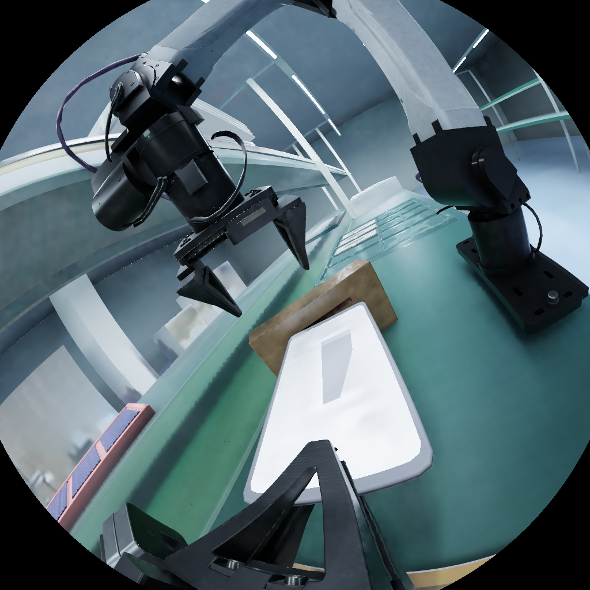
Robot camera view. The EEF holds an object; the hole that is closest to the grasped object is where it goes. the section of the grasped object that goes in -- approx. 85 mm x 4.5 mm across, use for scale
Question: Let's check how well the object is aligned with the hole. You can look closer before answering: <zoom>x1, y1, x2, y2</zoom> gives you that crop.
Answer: <zoom>180, 190, 490, 500</zoom>
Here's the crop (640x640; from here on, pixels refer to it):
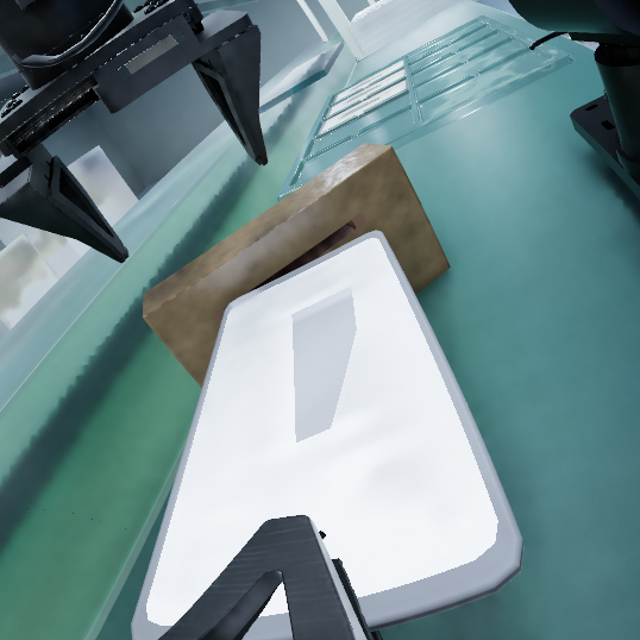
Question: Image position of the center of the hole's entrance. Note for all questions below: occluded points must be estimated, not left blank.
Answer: (290, 269)
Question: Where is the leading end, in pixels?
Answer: (303, 270)
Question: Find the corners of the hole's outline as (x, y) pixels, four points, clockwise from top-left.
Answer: (221, 310), (351, 219), (356, 228), (227, 318)
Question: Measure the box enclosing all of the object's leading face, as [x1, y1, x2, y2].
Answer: [234, 230, 375, 306]
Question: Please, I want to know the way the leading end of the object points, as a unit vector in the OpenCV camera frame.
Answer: [0.11, -0.30, 0.95]
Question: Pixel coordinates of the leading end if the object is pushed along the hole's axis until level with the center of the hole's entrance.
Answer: (288, 254)
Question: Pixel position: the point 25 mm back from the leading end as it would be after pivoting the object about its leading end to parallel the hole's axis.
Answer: (320, 287)
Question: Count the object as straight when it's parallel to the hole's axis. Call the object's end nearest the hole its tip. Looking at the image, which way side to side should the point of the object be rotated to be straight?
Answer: Left
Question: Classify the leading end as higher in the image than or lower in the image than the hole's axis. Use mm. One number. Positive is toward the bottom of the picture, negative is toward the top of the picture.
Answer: -8
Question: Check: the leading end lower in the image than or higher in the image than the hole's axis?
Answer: Higher
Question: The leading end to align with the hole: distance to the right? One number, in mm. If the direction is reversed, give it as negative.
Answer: 1
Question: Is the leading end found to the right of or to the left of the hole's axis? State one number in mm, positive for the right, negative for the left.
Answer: -1
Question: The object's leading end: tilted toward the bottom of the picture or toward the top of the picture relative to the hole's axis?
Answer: Up
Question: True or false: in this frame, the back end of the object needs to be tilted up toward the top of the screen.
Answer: True
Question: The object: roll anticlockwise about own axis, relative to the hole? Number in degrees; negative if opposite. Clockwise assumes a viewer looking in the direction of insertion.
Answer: -2.0
